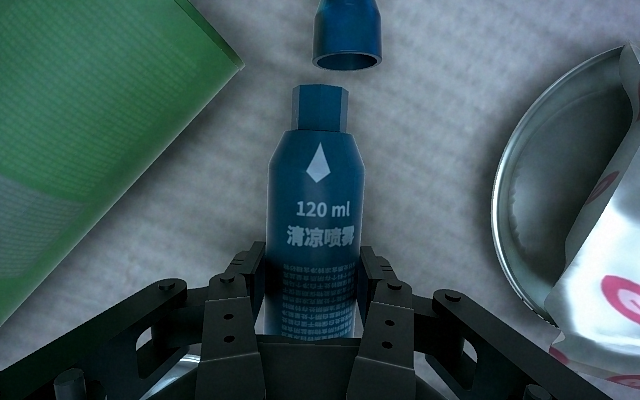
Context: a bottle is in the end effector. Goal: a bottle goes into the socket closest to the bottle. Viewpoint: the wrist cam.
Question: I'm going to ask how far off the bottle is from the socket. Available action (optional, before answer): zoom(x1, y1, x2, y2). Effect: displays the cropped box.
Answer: zoom(190, 0, 480, 290)
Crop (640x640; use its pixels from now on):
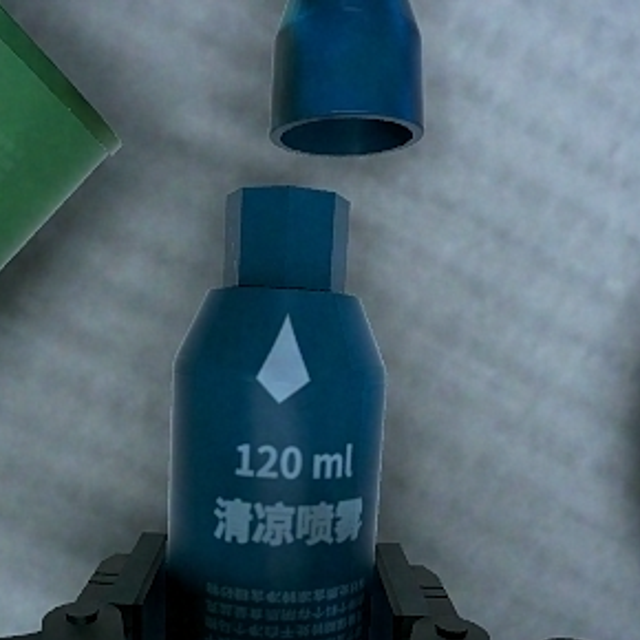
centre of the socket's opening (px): x=346, y=138
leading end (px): x=288, y=198
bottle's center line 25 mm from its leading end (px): x=281, y=331
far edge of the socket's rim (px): x=343, y=155
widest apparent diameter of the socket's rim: 132 px
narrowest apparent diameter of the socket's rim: 37 px
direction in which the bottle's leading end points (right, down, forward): [0.05, -0.99, -0.14]
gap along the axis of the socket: 11.0 mm
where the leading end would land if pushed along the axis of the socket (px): x=288, y=138
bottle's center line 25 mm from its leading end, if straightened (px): x=288, y=331
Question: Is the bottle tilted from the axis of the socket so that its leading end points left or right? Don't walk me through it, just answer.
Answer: right
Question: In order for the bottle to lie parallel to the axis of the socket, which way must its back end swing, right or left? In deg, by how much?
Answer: 3 deg right
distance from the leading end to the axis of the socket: 10.9 mm
